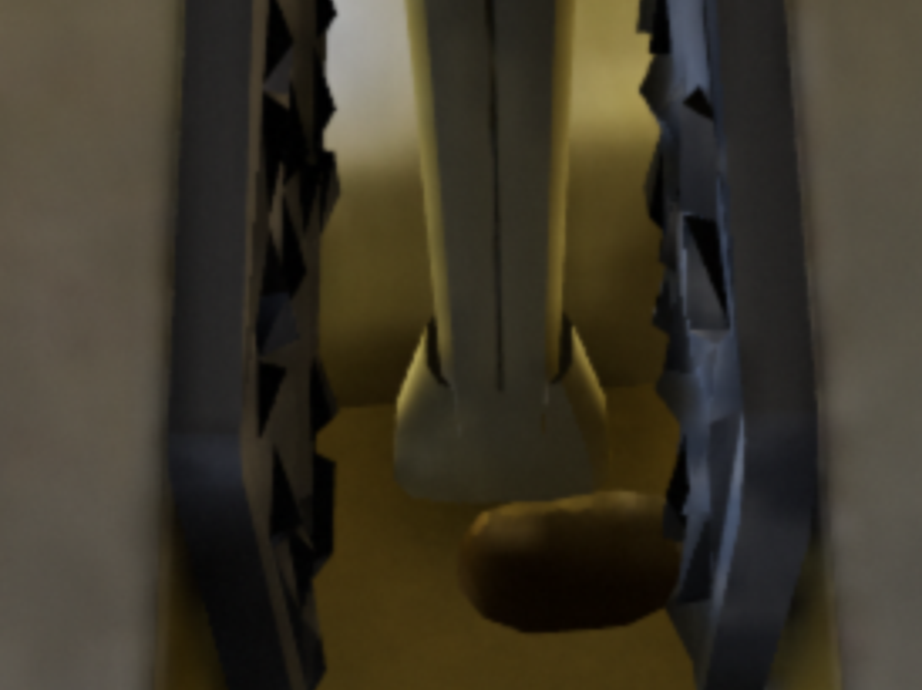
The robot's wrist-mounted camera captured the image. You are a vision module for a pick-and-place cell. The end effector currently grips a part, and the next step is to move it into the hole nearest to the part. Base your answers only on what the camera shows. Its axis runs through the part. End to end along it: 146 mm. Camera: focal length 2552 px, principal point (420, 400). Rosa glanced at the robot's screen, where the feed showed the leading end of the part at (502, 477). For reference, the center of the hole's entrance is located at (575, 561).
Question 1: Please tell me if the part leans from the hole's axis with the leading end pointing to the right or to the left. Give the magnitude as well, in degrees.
Left, 11 deg
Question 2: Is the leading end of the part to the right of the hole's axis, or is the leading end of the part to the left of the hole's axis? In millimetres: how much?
Left, 2.5 mm
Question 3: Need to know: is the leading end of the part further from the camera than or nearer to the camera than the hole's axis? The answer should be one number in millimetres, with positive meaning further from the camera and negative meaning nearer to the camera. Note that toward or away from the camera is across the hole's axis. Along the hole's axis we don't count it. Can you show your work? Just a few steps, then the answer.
Leading end at (502, 477), hole at (575, 561)
Gap along the axis ≈ 3.4 mm
Pushed straight in, it lands at (510, 498)
Its miss has a component of 80.5 px further from the camera
Scale that way ≈ 14.94 px/mm
Offset = 80.5 / 14.94 = 5.4 mm
Final answer: 5.4
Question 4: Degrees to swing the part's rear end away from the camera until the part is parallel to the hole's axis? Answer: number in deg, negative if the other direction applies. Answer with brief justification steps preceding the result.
Leading end at (502, 477)
30 mm back along its center line: (495, 135)
If it were straight, that would be at (415, 241)
The difference has a component of 83.1 px further from the camera
At about 16.81 px/mm, that's 83.1 / 16.81 = 4.9 mm
Its rear end leans asin(4.9 / 30) = 9° that way, so its leading end points nearer to the camera
Final answer: -9
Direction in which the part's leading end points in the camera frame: [0.04, 0.61, 0.79]
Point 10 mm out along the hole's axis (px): (554, 497)
